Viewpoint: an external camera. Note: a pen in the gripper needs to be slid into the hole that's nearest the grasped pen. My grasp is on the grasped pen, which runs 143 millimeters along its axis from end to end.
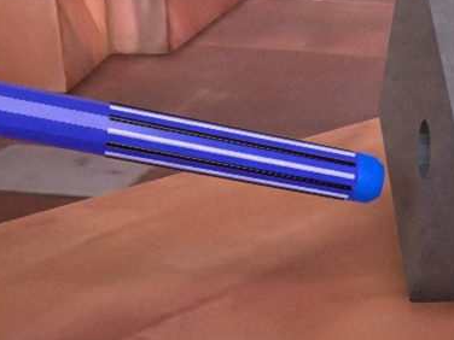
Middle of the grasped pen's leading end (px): [378, 181]
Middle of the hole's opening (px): [423, 150]
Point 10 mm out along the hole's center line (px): [353, 149]
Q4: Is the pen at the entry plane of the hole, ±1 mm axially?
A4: No
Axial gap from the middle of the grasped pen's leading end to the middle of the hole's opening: 0.64 cm
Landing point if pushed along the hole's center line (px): [422, 181]
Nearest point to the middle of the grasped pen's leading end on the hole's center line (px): [379, 150]
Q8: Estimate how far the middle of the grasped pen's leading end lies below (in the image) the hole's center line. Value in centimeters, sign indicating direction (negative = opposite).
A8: 0.42
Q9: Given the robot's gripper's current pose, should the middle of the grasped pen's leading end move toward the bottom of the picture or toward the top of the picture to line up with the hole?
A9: Up
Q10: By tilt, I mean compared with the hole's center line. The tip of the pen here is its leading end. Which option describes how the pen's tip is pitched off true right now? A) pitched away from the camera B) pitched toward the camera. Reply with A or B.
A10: A
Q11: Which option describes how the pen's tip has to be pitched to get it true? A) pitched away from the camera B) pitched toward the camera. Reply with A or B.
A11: B
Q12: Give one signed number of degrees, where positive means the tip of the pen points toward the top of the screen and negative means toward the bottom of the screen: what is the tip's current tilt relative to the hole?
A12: -10
